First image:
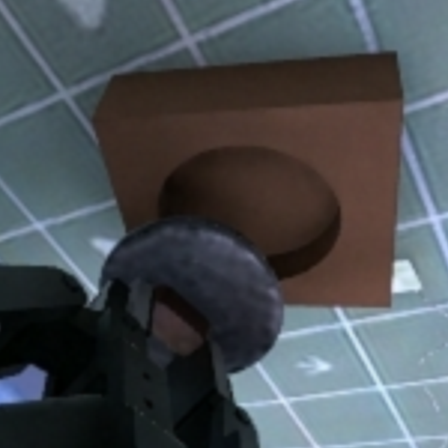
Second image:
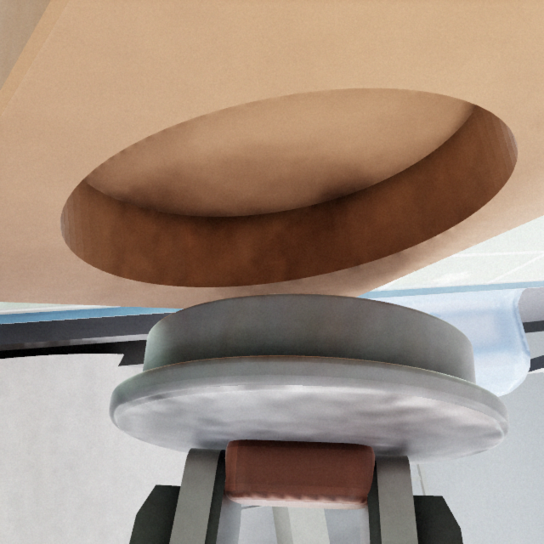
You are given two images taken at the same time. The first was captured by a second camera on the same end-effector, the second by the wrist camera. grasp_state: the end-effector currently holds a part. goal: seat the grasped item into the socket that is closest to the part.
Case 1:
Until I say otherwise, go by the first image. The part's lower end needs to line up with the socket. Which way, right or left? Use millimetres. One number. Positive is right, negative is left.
12.8
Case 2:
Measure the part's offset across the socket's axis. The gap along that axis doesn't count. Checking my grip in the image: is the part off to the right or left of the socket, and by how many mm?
Left, 12.8 mm
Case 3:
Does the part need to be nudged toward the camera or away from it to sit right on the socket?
Toward it
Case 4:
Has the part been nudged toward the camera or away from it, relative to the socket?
Away from it
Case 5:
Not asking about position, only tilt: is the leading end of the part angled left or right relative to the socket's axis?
Right
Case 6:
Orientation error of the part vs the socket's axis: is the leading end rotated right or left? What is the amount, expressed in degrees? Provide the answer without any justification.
Right, 4.9°
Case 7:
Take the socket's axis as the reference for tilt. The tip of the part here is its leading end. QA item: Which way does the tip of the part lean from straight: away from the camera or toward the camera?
The tip leans 12.9° away from the camera.
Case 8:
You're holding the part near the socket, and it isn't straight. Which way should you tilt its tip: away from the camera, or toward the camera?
toward
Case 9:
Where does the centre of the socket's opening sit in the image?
(246, 220)
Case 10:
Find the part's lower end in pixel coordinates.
(196, 283)
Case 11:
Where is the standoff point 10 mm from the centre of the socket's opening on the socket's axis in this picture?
(243, 241)
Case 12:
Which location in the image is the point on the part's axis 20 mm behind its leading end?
(182, 319)
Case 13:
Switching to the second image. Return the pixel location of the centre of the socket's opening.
(290, 217)
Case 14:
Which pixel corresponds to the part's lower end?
(307, 354)
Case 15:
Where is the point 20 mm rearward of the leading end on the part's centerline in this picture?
(303, 481)
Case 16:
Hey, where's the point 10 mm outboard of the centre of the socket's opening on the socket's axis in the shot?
(303, 285)
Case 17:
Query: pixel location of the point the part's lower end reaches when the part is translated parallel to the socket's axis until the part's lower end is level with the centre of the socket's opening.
(291, 266)
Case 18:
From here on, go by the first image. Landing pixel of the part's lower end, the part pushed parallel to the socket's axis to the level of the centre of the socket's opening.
(203, 250)
